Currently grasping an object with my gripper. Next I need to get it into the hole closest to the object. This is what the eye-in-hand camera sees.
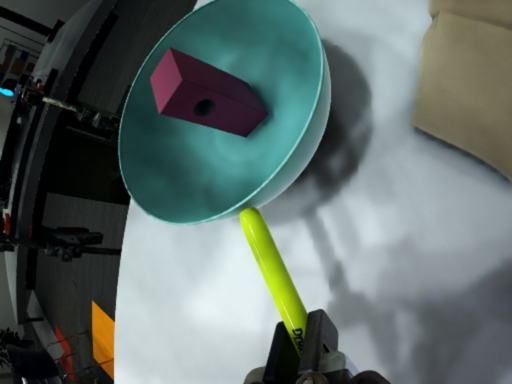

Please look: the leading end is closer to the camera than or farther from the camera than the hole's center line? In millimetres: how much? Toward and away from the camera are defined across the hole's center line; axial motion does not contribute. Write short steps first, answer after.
Leading end at (247, 209), hole at (204, 107)
Gap along the axis ≈ 75.1 mm
Pushed straight in, it lands at (201, 108)
Its miss has a component of 0.7 px closer to the camera
Scale that way ≈ 1.08 px/mm
Offset = 0.7 / 1.08 = 0.6 mm
=> 0.6 mm closer
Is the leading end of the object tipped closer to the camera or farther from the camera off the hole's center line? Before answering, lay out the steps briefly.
If it were straight, the object would be seen about 70° from end-on
It's seen about 77° from end-on
Its back end leans 77 - 70 = 7° farther from the camera, so its leading end points closer to the camera
=> Closer
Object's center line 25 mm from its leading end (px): (268, 256)
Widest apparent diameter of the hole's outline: 21 px
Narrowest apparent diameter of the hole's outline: 14 px
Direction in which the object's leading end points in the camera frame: [-0.40, -0.87, 0.27]
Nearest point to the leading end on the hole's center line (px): (250, 208)
